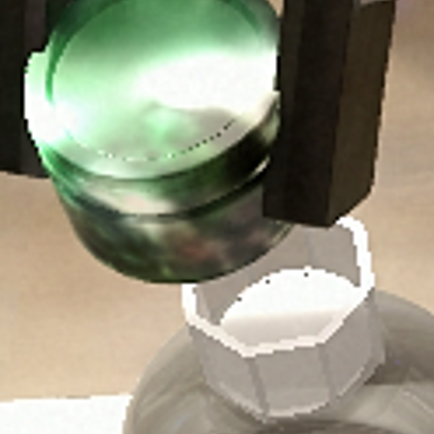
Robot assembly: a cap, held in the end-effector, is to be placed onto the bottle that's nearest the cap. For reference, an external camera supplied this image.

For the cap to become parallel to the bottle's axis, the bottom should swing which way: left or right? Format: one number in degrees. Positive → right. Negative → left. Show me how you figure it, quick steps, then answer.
Bottom at (188, 177)
10 mm back along its center line: (173, 124)
If it were straight, that would be at (170, 120)
The difference has a component of 1.3 px right
At about 8.81 px/mm, that's 1.3 / 8.81 = 0.1 mm
Its top leans asin(0.1 / 10) = 1° that way, so its bottom points left
Answer: 1
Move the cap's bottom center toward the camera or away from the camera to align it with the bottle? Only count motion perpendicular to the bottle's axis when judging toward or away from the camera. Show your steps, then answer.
Bottom at (188, 177), bottle at (274, 271)
Gap along the axis ≈ 14.2 mm
Pushed straight on, it lands at (210, 249)
Its miss has a component of 39.5 px away from the camera
Scale that way ≈ 6.25 px/mm
Offset = 39.5 / 6.25 = 6.3 mm
Answer: Toward
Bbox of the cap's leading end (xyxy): [65, 75, 314, 286]
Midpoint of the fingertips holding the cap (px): (178, 182)
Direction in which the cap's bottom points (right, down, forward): [0.19, 0.45, 0.87]
